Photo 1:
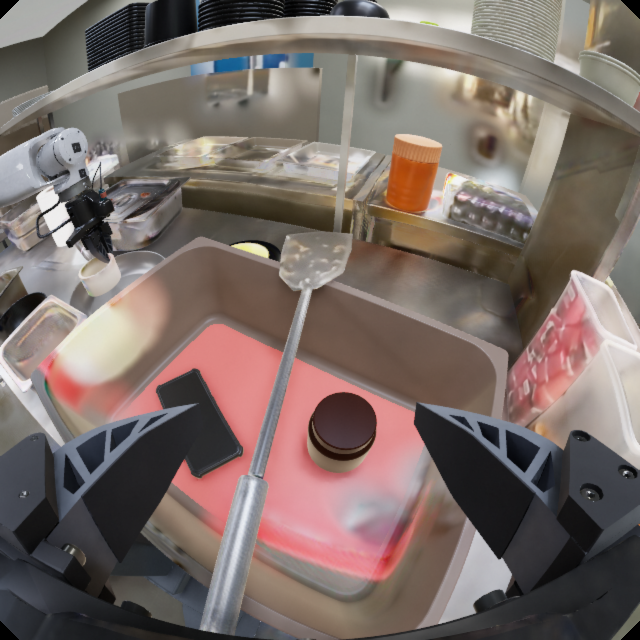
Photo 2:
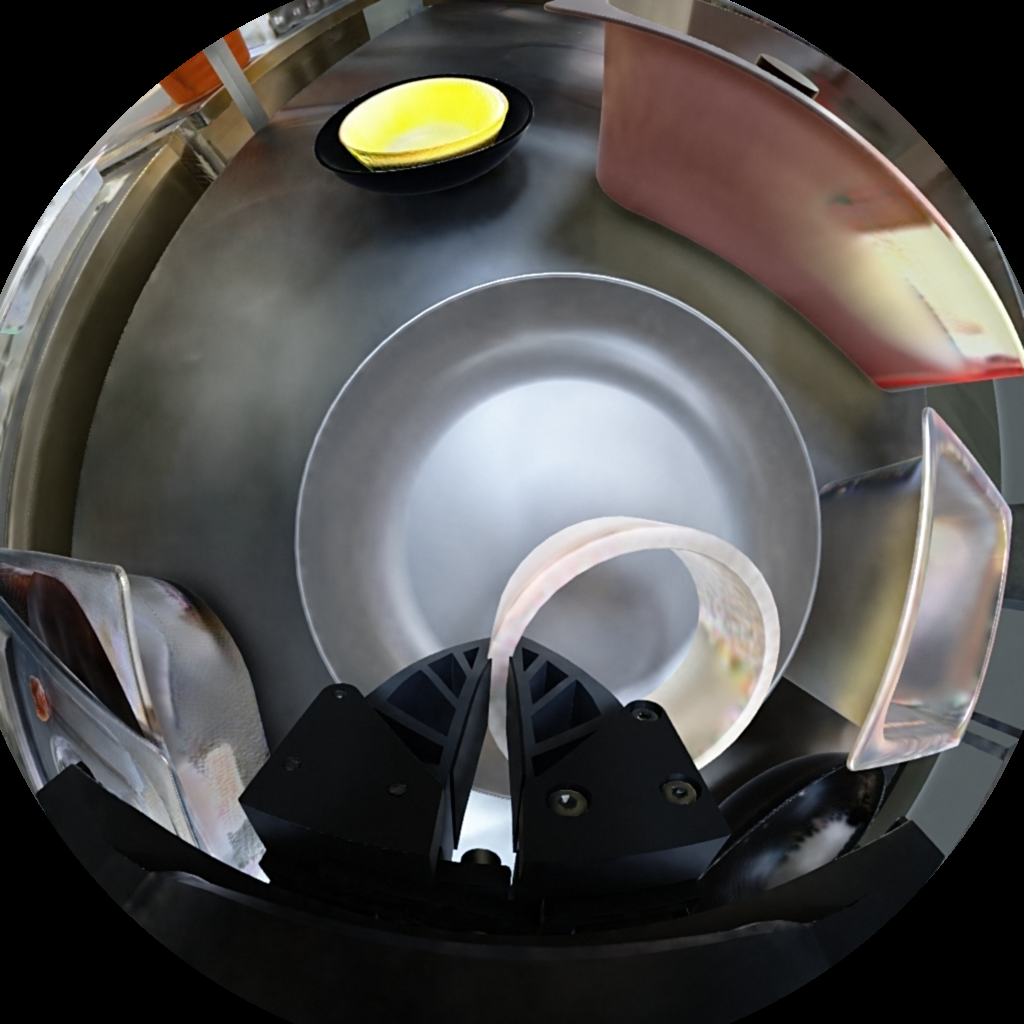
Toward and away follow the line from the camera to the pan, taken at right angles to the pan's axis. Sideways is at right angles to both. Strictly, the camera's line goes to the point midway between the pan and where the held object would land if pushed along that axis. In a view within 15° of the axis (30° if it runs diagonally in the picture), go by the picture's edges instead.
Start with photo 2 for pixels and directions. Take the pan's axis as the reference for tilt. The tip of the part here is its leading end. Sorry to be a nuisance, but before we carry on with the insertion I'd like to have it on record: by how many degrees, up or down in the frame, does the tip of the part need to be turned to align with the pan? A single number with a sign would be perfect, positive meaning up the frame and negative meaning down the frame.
-3°
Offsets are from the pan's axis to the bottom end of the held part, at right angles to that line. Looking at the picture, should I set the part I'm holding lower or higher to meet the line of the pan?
higher
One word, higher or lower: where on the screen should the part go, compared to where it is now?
higher
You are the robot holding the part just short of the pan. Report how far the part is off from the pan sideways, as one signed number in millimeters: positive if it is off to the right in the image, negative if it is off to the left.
+7.2 mm
